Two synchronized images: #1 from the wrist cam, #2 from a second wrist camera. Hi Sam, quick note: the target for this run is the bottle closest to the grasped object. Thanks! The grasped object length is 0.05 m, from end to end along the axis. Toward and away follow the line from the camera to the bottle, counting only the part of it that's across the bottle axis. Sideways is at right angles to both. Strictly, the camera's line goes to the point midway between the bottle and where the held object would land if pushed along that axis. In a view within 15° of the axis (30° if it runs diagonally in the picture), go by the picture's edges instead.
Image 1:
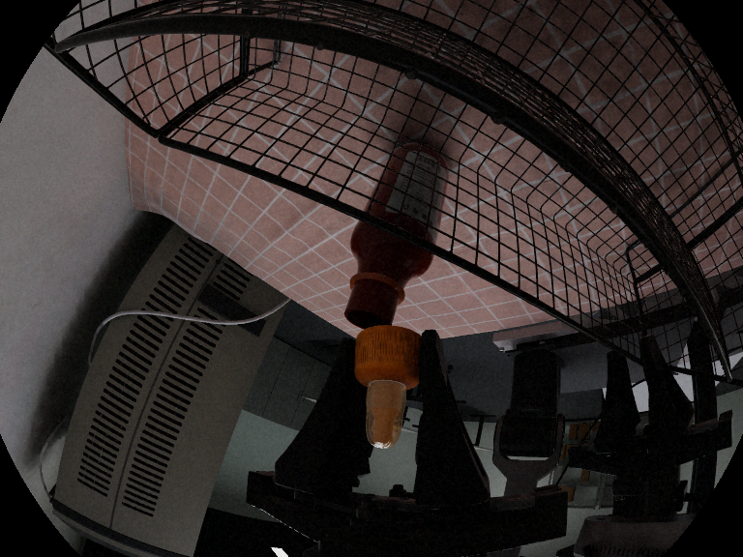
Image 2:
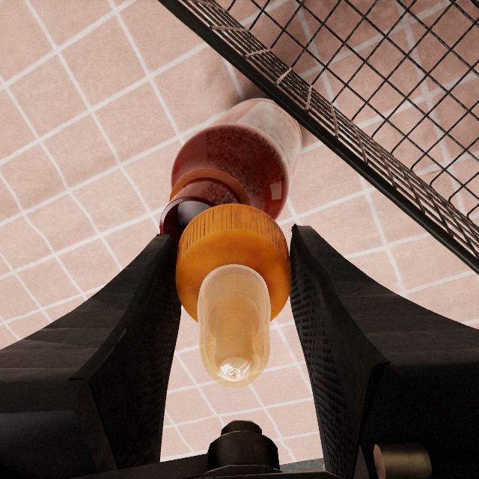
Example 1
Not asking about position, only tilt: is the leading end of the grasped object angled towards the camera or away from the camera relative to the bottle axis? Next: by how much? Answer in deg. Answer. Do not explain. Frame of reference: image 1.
away, 8°
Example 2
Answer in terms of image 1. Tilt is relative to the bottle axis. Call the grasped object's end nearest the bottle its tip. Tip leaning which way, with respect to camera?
Away from the camera.
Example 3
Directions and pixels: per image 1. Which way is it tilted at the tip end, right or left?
left
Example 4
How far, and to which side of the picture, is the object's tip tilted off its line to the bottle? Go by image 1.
9° to the left
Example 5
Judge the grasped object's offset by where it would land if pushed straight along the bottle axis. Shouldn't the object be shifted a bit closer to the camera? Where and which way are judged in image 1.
No
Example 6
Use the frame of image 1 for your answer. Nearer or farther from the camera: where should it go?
farther
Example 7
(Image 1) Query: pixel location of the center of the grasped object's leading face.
[390, 342]
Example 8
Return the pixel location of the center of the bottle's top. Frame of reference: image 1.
[367, 321]
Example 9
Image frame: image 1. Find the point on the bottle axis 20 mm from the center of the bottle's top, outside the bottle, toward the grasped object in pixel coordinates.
[354, 358]
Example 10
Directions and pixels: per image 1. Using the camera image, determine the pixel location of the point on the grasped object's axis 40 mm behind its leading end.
[382, 425]
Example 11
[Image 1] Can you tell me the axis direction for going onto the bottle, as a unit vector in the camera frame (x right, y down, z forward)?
[0.28, -0.81, 0.52]
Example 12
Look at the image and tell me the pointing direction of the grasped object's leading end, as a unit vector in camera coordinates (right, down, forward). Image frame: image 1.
[0.11, -0.77, 0.63]
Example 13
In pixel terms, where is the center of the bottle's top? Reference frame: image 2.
[195, 232]
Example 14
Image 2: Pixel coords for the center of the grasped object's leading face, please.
[233, 255]
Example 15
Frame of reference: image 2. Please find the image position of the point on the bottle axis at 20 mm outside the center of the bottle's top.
[174, 263]
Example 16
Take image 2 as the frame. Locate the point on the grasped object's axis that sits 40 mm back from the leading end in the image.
[232, 339]
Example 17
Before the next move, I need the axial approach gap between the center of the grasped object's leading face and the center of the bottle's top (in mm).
8.3 mm
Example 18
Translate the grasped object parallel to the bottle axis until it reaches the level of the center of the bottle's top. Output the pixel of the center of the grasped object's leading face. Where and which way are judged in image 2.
[238, 242]
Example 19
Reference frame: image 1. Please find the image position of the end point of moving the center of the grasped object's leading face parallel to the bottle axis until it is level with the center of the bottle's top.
[394, 326]
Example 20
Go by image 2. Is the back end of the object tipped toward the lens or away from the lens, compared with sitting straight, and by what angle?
Toward the lens, 8°
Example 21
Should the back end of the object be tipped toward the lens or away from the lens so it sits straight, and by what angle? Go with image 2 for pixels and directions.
Away from the lens, 8°
